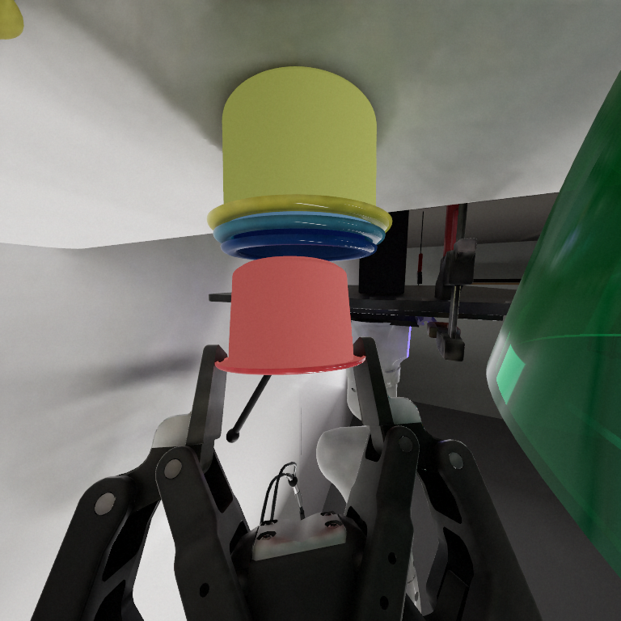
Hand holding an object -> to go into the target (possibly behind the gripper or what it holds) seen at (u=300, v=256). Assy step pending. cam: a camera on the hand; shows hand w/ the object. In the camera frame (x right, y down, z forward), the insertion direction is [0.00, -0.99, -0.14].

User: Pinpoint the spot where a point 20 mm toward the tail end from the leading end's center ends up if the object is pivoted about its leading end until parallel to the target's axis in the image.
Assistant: x=291, y=313
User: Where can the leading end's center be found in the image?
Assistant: x=290, y=274
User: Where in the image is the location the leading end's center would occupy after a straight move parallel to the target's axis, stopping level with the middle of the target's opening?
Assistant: x=290, y=255
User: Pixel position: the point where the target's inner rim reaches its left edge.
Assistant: x=237, y=255
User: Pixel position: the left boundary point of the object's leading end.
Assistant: x=236, y=274
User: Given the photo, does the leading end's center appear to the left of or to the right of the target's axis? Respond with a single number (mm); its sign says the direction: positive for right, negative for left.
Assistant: -5
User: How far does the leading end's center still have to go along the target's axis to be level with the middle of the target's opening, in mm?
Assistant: 9 mm
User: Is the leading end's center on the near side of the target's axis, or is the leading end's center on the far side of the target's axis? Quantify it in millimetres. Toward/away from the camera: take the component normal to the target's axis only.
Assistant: Unclear from this view: probably between 3 mm to the near side and 14 mm to the far side. I'd look again from closer, or from another side.
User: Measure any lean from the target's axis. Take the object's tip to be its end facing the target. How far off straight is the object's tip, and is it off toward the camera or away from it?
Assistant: 14°, away from the camera
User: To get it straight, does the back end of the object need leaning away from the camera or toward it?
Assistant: Away from the camera
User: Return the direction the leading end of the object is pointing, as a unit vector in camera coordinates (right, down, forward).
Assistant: [-0.03, -0.99, 0.11]
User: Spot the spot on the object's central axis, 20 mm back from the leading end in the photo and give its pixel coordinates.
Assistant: x=291, y=313
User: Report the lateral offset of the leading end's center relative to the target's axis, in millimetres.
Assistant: 5 mm
